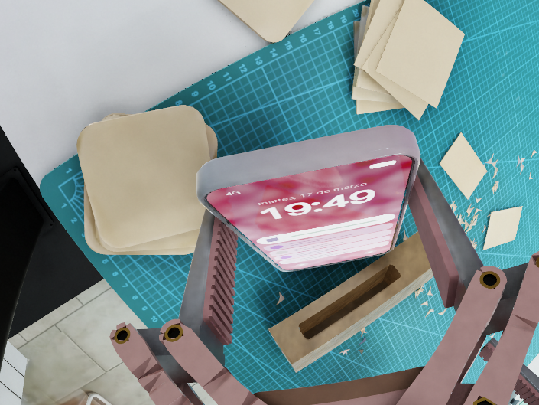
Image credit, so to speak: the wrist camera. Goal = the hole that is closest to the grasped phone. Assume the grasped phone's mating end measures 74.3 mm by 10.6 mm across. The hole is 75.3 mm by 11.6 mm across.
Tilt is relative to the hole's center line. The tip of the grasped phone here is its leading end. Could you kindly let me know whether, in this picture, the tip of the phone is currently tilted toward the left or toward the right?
The tip is tilted toward the right.

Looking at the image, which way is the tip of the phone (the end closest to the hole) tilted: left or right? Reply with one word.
right

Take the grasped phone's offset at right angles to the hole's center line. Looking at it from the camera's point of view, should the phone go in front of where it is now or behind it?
front

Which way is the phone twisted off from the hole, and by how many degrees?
Clockwise, 25°

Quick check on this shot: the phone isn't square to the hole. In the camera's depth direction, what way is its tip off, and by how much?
Away from the camera, 12°

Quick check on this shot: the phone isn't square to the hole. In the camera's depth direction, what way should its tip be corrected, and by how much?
Toward the camera, 12°

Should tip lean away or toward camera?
toward

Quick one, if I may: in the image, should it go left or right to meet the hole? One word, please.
right

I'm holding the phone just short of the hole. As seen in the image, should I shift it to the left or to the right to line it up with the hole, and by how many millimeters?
To the right, 14.4 mm
